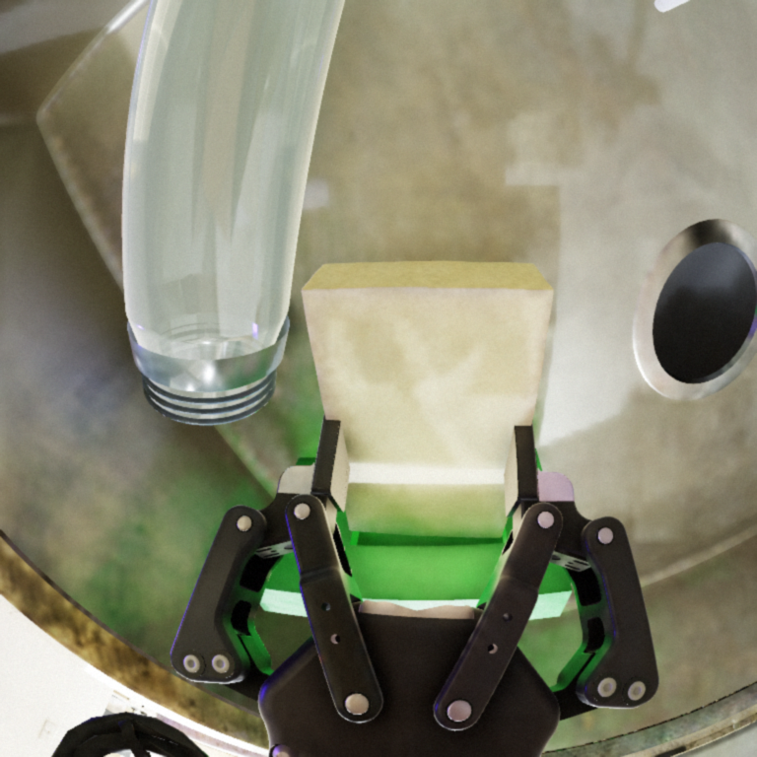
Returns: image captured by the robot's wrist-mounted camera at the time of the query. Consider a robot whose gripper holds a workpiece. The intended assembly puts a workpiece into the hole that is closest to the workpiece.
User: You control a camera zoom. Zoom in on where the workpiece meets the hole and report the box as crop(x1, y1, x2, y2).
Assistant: crop(120, 160, 590, 630)
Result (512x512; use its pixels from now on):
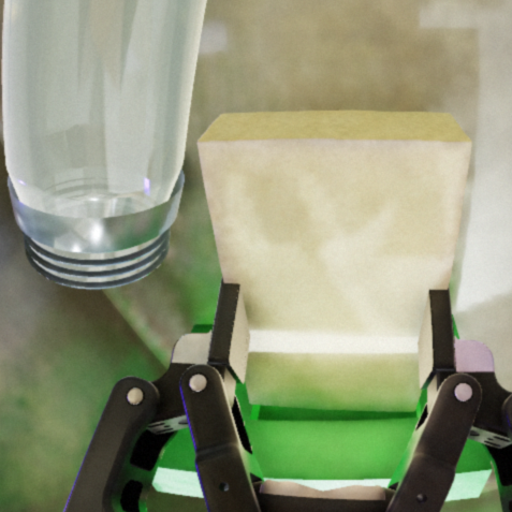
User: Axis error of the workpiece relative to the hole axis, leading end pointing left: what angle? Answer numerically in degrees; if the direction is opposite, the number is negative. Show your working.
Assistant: Leading end at [333, 387]
50 mm back along its center line: [336, 299]
If it were straight, that would be at [325, 293]
The difference has a component of 9.7 px right
At about 2.93 px/mm, that's 9.7 / 2.93 = 3.3 mm
Its tail end leans asin(3.3 / 50) = 4° that way, so its leading end points left
So: 4
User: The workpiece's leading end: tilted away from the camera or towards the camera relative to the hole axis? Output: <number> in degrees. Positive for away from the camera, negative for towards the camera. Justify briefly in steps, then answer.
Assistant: Leading end at [333, 387]
50 mm back along its center line: [336, 299]
If it were straight, that would be at [325, 293]
The difference has a component of 6.0 px towards the camera
At about 1.77 px/mm, that's 6.0 / 1.77 = 3.4 mm
Its tail end leans asin(3.4 / 50) = 4° that way, so its leading end points away from the camera
So: 4
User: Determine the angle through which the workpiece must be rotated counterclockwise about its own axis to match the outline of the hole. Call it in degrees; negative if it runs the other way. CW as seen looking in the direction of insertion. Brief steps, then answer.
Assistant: Across its leading end, its midline runs from [254, 383] to [413, 389]
Matched to the hole, that would run from [254, 384] to [413, 387]
So it's rolled about 1° clockwise
So: 1
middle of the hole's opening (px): [335, 395]
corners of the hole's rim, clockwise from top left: [259, 373], [414, 369], [421, 417], [249, 419]
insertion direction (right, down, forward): [0.13, 0.87, 0.48]
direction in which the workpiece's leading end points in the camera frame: [0.07, 0.83, 0.55]
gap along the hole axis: 5.7 mm
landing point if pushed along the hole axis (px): [334, 396]
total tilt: 5°
